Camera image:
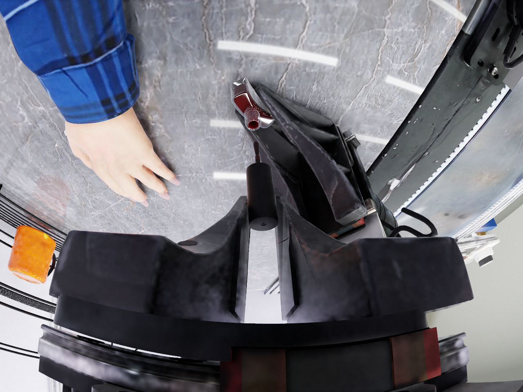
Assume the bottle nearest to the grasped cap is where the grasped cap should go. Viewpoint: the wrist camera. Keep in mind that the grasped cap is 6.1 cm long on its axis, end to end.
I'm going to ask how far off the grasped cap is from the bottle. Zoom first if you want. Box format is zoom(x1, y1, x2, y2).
zoom(200, 90, 300, 190)
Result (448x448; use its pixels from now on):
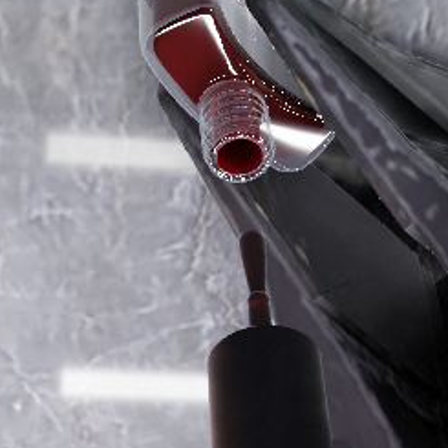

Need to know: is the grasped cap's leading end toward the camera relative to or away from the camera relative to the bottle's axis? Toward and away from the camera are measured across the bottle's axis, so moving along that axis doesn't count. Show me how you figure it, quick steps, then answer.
Leading end at (251,235), bottle at (239,157)
Gap along the axis ≈ 22.8 mm
Pushed straight in, it lands at (241,140)
Its miss has a component of 16.4 px toward the camera
Scale that way ≈ 4.77 px/mm
Offset = 16.4 / 4.77 = 3.4 mm
So: Toward

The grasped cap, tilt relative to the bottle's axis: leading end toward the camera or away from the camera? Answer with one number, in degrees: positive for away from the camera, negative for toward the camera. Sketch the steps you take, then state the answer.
Leading end at (251,235)
30 mm back along its center line: (265,392)
If it were straight, that would be at (268,394)
The difference has a component of 1.9 px toward the camera
At about 4.86 px/mm, that's 1.9 / 4.86 = 0.4 mm
Its rear end leans asin(0.4 / 30) = 1° that way, so its leading end points away from the camera
So: 1

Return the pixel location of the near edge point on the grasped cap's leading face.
(250,226)

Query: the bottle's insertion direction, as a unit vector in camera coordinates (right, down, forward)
[-0.09, -0.82, 0.57]

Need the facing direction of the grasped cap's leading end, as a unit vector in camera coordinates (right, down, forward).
[-0.08, -0.81, 0.58]

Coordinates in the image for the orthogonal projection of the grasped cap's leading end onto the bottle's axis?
(249,252)
